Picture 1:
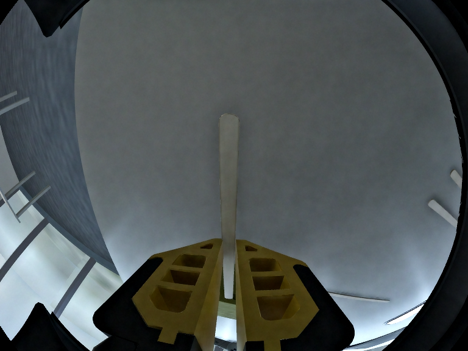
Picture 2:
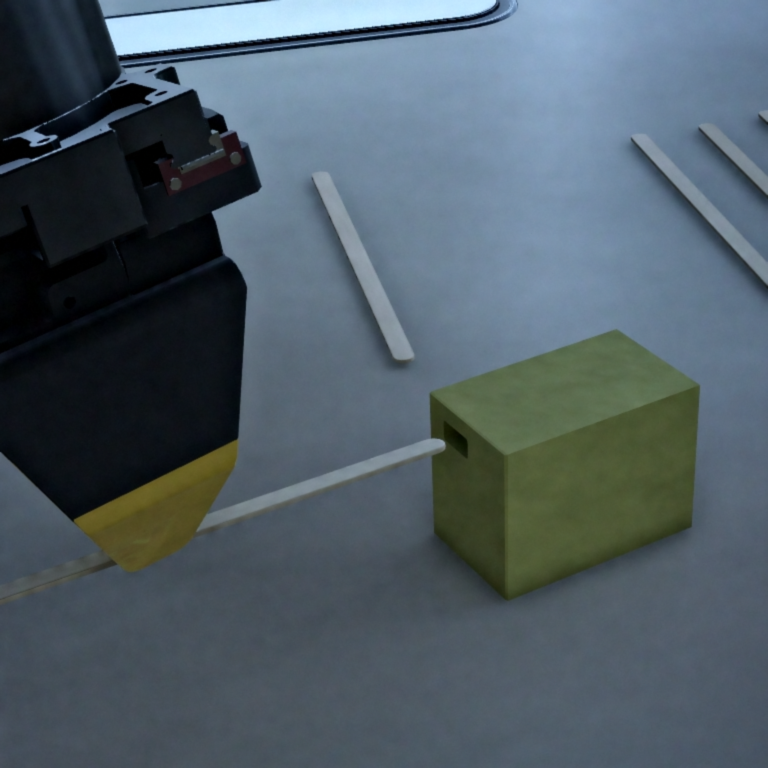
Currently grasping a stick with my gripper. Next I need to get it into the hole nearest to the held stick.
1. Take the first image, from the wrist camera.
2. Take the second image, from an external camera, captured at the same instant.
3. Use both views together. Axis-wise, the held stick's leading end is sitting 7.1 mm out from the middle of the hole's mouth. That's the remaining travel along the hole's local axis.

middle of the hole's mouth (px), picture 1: (237, 297)
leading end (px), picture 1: (228, 298)
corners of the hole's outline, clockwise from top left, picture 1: (231, 293), (244, 295), (242, 301), (230, 298)
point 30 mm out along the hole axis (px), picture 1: (238, 283)
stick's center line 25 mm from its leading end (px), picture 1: (228, 286)
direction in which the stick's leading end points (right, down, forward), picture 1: [-0.02, 0.83, 0.55]
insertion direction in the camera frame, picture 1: [-0.02, 0.84, 0.55]
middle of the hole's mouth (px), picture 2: (455, 439)
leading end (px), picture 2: (443, 442)
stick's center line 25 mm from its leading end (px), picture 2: (347, 475)
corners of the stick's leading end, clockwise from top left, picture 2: (436, 436), (448, 443), (449, 449), (437, 441)
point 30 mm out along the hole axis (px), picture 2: (343, 478)
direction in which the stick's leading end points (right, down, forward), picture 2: [0.87, -0.28, 0.41]
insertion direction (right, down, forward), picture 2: [0.87, -0.29, 0.41]
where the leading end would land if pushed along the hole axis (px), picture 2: (469, 433)
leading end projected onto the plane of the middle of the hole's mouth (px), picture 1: (228, 300)

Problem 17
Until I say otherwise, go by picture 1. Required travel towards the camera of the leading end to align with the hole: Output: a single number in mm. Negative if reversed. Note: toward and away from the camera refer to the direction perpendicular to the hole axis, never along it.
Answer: -4

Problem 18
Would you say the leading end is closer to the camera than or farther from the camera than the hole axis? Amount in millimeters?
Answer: 4 mm closer

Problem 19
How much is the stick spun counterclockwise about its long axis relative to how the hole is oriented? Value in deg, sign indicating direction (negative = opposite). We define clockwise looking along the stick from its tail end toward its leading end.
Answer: +9

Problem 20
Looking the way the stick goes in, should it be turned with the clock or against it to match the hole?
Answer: With it

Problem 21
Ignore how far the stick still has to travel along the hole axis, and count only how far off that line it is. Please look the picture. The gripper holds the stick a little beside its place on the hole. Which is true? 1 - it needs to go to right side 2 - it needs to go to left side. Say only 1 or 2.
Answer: 1

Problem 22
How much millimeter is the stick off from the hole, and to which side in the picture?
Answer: 7 mm to the left

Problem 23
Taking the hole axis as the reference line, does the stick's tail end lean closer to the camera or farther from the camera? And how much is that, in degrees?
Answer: 0°
